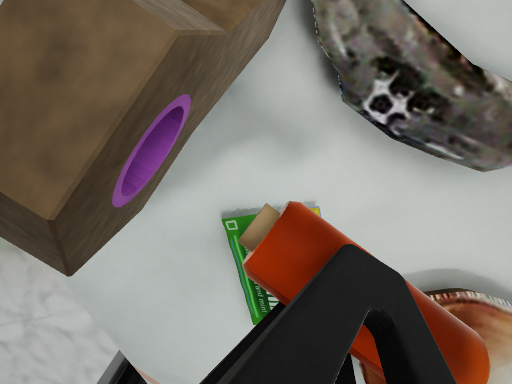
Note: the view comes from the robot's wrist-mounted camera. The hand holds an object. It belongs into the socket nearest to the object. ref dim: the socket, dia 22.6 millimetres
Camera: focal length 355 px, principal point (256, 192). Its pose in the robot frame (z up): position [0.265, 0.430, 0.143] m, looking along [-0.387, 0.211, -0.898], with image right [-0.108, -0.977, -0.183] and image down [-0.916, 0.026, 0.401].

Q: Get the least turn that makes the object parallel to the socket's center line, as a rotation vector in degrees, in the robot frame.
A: [5, -4, 1]

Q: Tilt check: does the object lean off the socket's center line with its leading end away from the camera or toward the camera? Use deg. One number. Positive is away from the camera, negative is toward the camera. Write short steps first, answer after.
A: Leading end at (252, 222)
50 mm back along its center line: (430, 355)
If it were straight, that would be at (429, 334)
The difference has a component of 13.0 px toward the camera
At about 3.09 px/mm, that's 13.0 / 3.09 = 4.2 mm
Its rear end leans asin(4.2 / 50) = 5° that way, so its leading end points away from the camera
Answer: +5

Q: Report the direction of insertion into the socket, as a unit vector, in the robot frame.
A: [0.61, 0.79, 0.00]

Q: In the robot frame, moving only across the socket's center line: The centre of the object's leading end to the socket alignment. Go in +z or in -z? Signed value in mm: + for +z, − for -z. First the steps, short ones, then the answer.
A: Move down in the image ≈ -1.6 mm, along [-0.69, 0.53, 0.50]
Move away from the camera ≈ -2.5 mm, along [-0.39, 0.30, -0.87]
z: -1.6 × 0.5 + -2.5 × -0.87 = 1.4 mm
Answer: +1.4

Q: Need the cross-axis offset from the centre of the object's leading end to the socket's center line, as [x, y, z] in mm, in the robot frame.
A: [2.1, -1.6, 1.4]

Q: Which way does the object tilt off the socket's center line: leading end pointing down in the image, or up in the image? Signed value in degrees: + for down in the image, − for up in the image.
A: -4

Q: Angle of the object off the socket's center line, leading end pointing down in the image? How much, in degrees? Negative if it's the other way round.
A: -4

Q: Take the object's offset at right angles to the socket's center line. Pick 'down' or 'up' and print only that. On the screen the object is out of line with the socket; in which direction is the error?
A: down

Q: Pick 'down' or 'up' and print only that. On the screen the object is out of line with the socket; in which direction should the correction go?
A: up

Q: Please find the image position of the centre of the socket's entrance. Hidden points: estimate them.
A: (154, 151)

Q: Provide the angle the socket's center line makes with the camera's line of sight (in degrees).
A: 77°

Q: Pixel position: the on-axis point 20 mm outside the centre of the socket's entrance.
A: (232, 201)

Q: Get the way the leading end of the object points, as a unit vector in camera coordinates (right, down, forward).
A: [-0.80, -0.60, 0.02]

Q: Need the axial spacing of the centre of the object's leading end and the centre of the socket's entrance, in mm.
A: 26.3 mm

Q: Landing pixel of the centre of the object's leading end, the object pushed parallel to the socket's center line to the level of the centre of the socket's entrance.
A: (152, 159)

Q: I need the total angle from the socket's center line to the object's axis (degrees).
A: 7°
